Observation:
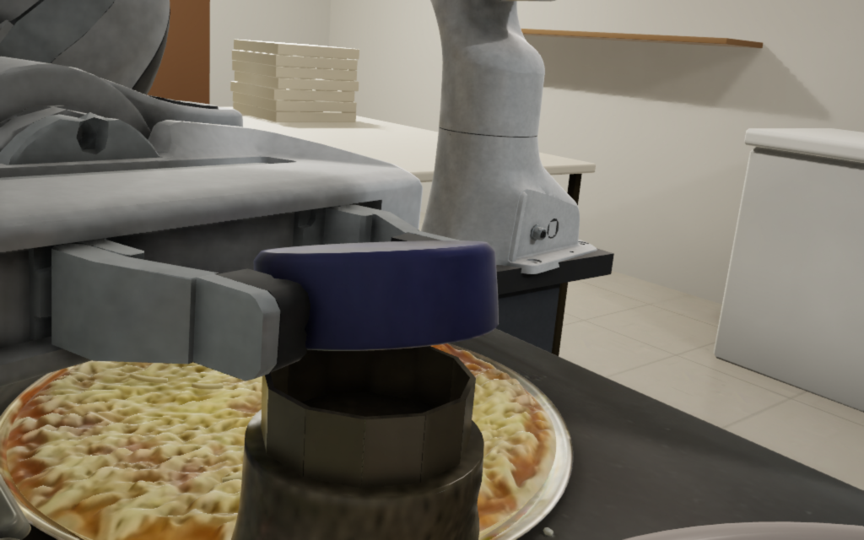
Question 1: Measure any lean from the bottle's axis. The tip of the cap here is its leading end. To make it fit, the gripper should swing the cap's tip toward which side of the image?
Left
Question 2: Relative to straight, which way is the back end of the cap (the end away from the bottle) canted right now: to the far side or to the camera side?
Far side
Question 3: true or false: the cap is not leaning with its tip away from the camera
true
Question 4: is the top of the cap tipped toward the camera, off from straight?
no
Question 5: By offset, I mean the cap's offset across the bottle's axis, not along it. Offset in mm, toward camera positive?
-1.8 mm
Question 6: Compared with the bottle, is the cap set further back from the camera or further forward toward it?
Further back
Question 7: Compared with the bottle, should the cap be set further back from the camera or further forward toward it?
Further forward
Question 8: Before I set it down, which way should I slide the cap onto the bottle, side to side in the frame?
Left
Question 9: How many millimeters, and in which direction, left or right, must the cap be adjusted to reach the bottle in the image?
1.4 mm, left
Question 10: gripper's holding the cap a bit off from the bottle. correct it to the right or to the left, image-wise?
to the left
